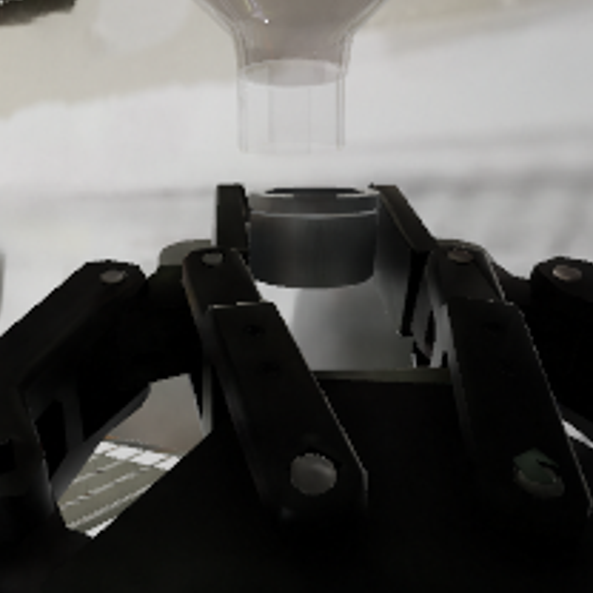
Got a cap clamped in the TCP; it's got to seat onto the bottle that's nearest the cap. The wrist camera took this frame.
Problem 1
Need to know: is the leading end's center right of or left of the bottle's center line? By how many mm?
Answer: 5.2 mm right
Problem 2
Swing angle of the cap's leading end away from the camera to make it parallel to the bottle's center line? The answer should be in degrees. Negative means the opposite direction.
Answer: +8
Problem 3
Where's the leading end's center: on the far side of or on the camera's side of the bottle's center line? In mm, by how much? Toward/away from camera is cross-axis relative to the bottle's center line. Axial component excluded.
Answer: Can't tell exactly from this view: probably between 14.0 mm to the camera's side and 8.0 mm to the far side. A closer look or another angle would help.
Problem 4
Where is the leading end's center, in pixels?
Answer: (313, 191)
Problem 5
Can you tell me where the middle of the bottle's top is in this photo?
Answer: (291, 150)
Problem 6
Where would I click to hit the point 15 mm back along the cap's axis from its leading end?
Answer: (313, 253)
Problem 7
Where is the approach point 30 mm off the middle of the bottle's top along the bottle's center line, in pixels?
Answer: (291, 275)
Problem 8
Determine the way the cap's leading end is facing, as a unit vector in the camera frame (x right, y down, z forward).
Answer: [-0.01, -0.99, -0.12]
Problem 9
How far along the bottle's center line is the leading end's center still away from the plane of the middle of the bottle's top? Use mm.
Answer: 9.9 mm
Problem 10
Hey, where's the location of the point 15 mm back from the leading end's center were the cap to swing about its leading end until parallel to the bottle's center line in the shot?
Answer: (313, 254)
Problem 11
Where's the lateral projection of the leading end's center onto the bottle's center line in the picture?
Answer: (291, 191)
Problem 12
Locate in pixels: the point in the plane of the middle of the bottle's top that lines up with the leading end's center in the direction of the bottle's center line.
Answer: (313, 149)
